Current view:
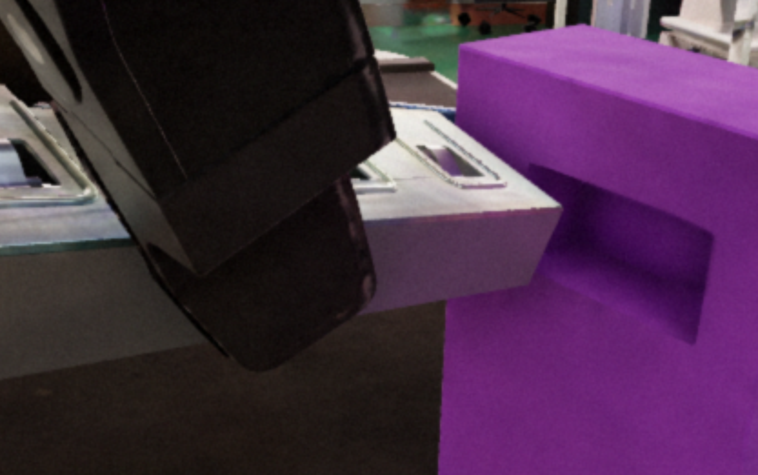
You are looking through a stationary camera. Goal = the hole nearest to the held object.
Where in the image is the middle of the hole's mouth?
(607, 248)
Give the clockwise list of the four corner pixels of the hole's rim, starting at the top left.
(526, 158), (714, 230), (695, 348), (518, 264)
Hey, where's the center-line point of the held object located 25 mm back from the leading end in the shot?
(370, 202)
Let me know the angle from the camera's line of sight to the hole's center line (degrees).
41.8
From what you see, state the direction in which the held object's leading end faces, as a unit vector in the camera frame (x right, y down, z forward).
[0.60, -0.04, 0.80]
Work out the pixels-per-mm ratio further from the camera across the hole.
4.9
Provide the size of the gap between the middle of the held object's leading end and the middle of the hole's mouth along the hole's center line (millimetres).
1.9
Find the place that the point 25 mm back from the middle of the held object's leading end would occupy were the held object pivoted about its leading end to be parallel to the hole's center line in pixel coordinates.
(364, 234)
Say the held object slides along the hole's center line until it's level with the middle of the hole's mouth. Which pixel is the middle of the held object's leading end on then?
(492, 192)
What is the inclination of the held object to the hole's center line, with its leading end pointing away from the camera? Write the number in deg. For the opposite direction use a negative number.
7.9
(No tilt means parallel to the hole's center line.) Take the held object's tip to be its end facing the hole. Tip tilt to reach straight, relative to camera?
7.9° toward the camera.
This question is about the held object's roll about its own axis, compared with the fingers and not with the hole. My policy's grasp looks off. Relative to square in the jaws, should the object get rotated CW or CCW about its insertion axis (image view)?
CCW
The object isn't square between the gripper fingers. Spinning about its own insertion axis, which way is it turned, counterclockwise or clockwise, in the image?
clockwise
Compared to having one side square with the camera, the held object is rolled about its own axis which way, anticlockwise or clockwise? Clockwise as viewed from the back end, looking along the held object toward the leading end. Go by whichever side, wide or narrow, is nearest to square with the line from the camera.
clockwise
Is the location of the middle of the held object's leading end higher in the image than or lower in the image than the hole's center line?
higher
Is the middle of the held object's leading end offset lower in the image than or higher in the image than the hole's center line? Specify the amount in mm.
15.0 mm higher
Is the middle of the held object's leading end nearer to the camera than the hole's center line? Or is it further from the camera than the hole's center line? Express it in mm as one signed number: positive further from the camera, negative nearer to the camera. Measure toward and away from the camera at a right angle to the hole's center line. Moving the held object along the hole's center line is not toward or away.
19.4
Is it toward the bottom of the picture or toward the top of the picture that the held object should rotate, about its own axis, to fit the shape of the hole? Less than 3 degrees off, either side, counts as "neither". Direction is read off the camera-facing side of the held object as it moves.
up
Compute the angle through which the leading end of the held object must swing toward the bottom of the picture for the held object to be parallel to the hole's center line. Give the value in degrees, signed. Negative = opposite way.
-9.1
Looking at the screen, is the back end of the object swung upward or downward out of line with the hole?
upward
